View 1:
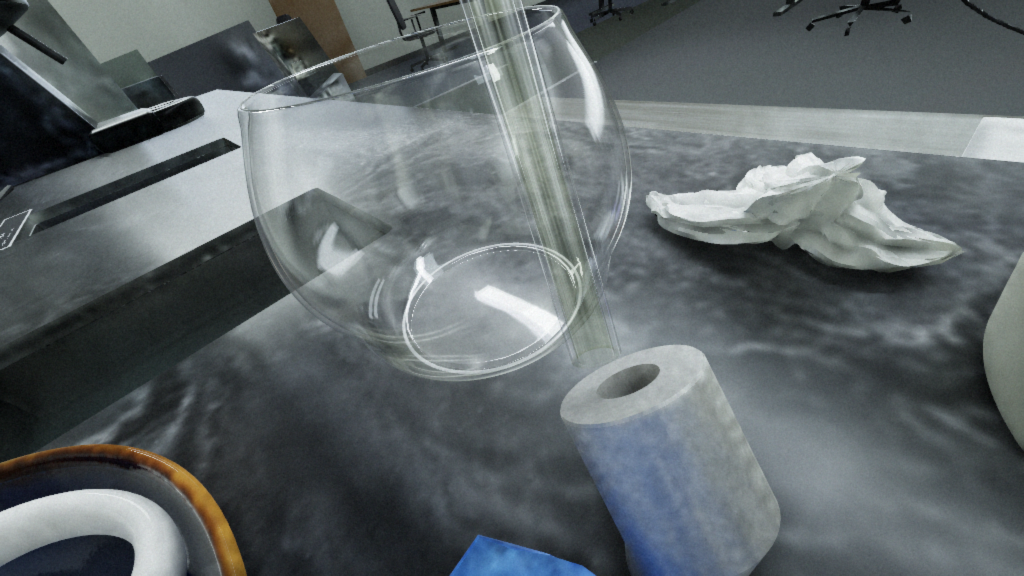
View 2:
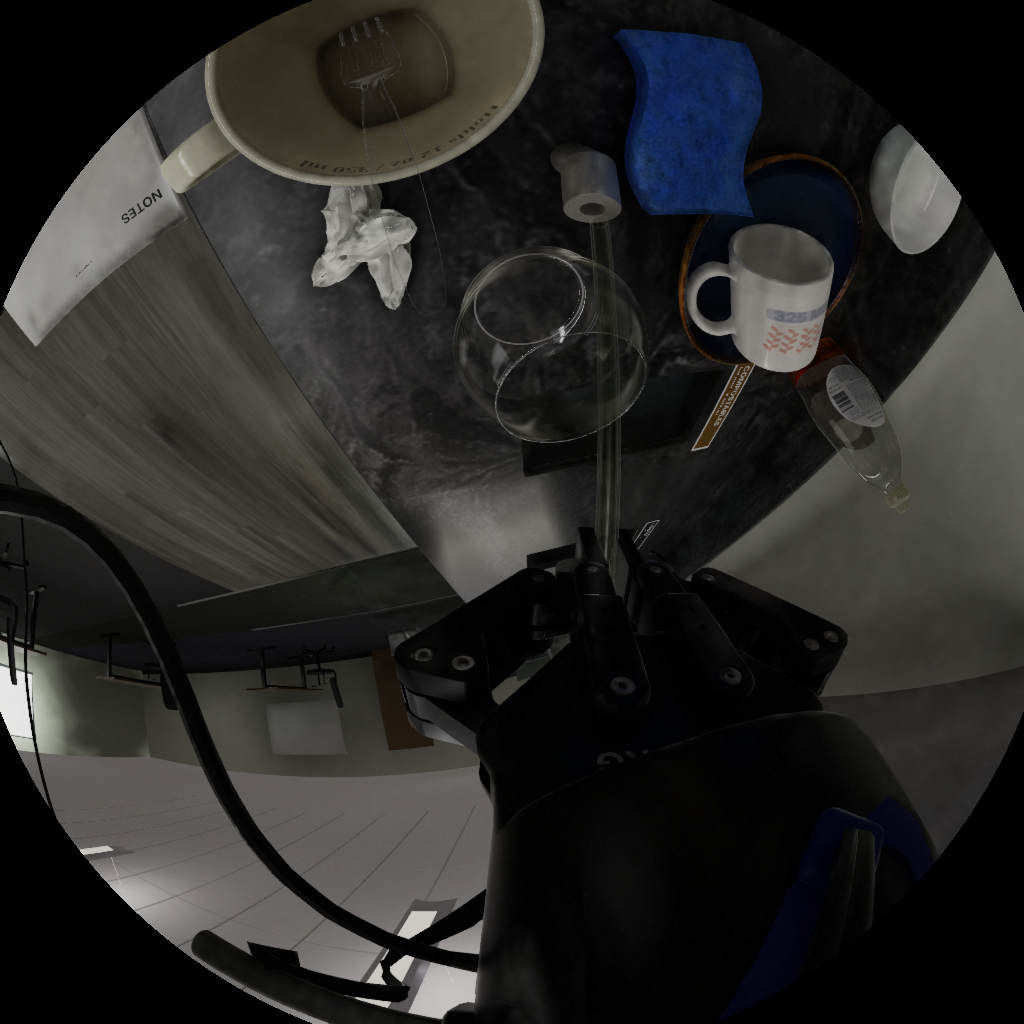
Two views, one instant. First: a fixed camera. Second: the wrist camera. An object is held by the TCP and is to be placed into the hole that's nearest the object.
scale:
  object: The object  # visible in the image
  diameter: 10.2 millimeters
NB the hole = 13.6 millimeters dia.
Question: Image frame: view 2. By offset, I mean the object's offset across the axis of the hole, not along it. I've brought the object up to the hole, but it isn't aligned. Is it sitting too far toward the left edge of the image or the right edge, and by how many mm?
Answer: The right edge, 3 mm
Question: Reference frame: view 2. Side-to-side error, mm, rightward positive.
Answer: 3 mm
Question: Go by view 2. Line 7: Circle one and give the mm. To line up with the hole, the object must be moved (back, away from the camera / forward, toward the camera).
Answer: Forward, toward the camera, 2 mm
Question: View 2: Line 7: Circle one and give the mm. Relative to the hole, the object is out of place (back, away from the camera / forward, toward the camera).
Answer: Back, away from the camera, 2 mm
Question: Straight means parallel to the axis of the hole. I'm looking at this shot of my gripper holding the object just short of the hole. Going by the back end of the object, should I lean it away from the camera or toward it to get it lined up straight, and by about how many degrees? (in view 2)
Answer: Away from the camera, 12°
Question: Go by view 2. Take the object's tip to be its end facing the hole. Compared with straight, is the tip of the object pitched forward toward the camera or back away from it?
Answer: The tip is pitched back away from the camera.
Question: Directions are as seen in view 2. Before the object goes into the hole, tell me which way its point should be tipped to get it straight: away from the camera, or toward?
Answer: Toward
